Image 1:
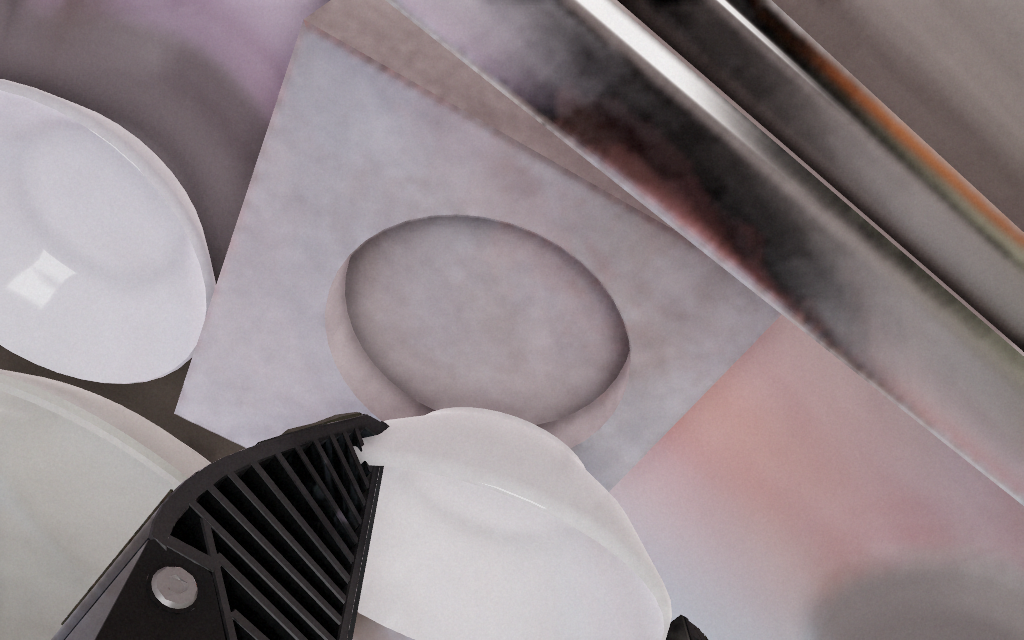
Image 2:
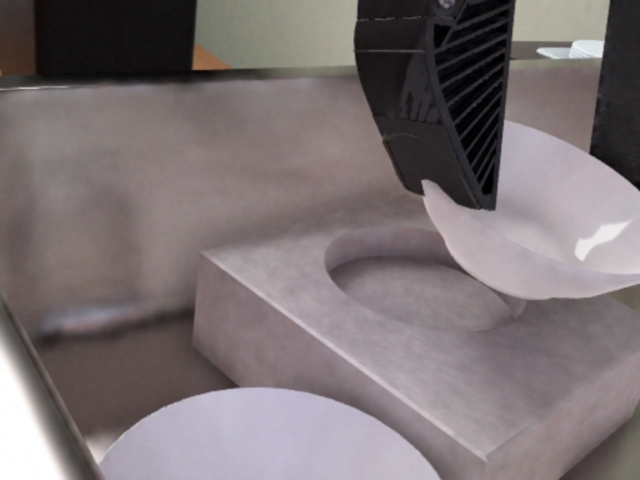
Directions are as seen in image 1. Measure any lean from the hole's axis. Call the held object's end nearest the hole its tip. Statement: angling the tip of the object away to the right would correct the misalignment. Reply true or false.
false

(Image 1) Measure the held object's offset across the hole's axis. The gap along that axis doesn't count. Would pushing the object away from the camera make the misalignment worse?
Yes

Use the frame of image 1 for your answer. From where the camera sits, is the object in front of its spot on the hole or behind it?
behind

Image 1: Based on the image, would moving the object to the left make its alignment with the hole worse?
No

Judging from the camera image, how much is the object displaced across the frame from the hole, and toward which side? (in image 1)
10.3 mm toward the right

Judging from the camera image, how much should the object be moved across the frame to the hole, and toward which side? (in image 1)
10.3 mm toward the left

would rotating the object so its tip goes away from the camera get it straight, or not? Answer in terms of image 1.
yes

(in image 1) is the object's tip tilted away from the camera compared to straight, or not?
no

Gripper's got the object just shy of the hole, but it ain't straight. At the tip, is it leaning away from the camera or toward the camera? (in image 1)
Toward
